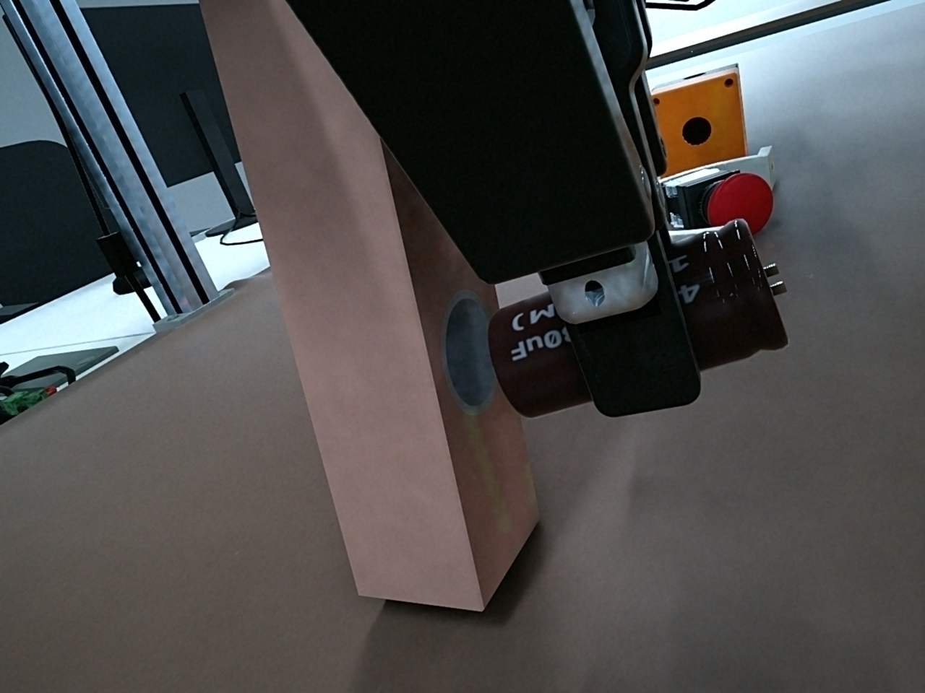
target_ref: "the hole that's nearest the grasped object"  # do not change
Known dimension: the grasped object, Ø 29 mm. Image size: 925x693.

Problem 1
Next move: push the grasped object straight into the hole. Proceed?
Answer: No. Tilt the grasped object's tail end 13 degrees toward the bottom of the picture, pivoting on its leading end. Move the grasped object 4.2 mm toward the top of the picture and 8.7 mm to the far side. Then slide it straight in.
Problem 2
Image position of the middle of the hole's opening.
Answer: (472, 352)
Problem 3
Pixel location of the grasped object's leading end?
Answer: (514, 364)
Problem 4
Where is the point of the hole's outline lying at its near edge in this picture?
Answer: (446, 353)
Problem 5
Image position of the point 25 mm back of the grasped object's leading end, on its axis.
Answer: (608, 333)
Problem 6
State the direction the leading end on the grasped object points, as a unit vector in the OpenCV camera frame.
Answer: [-0.84, 0.30, 0.45]
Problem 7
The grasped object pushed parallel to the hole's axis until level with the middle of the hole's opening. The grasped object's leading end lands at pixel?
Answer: (459, 368)
